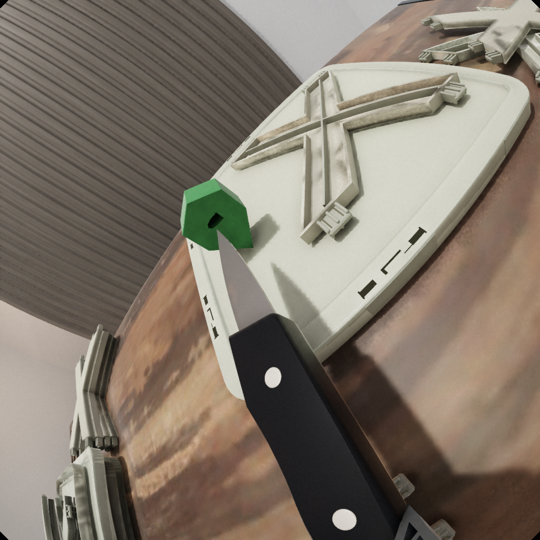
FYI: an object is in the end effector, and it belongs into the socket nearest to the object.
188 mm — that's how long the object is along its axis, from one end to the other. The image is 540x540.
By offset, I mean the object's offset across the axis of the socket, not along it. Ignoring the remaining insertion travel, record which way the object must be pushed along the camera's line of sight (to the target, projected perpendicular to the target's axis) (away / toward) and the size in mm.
Away, 3 mm
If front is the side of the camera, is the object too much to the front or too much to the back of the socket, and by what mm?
Too much to the front, 3 mm.
